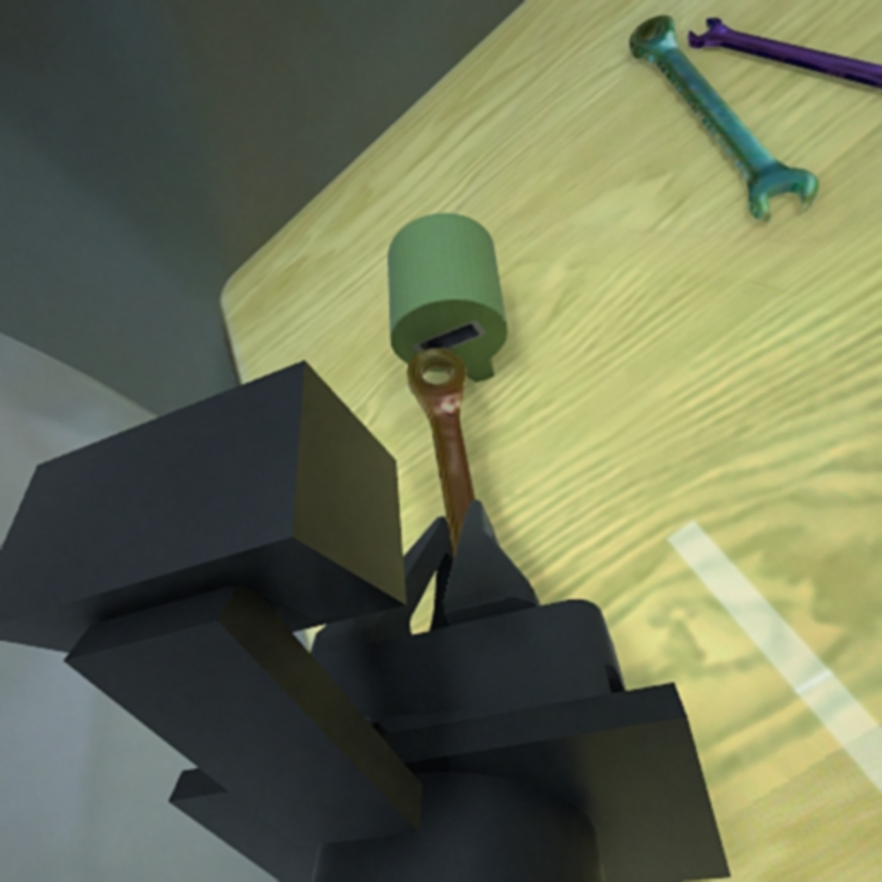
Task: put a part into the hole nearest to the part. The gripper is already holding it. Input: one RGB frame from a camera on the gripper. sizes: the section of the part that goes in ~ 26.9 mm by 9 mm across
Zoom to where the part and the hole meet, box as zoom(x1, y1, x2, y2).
zoom(300, 240, 570, 510)
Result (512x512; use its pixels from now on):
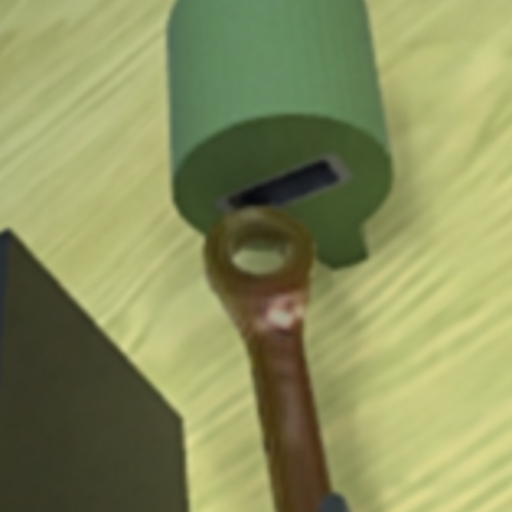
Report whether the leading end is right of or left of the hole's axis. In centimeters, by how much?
left, 0.85 cm
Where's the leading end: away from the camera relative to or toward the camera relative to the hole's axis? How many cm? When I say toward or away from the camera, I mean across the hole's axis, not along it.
away, 0.05 cm
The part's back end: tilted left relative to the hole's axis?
no
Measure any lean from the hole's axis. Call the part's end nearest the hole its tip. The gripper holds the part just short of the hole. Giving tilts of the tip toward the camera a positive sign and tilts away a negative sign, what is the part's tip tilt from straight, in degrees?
-3°
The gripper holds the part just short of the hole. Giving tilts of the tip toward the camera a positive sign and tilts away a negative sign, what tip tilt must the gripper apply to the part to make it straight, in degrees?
+3°
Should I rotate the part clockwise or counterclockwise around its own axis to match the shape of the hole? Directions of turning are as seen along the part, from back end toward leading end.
counterclockwise
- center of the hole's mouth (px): [283, 189]
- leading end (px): [251, 216]
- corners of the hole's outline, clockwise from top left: [224, 198], [324, 158], [341, 180], [244, 218]
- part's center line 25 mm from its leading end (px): [266, 297]
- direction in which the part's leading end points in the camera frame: [-0.15, -0.86, 0.49]
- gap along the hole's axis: 0.68 cm
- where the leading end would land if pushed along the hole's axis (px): [249, 194]
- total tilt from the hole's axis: 6°
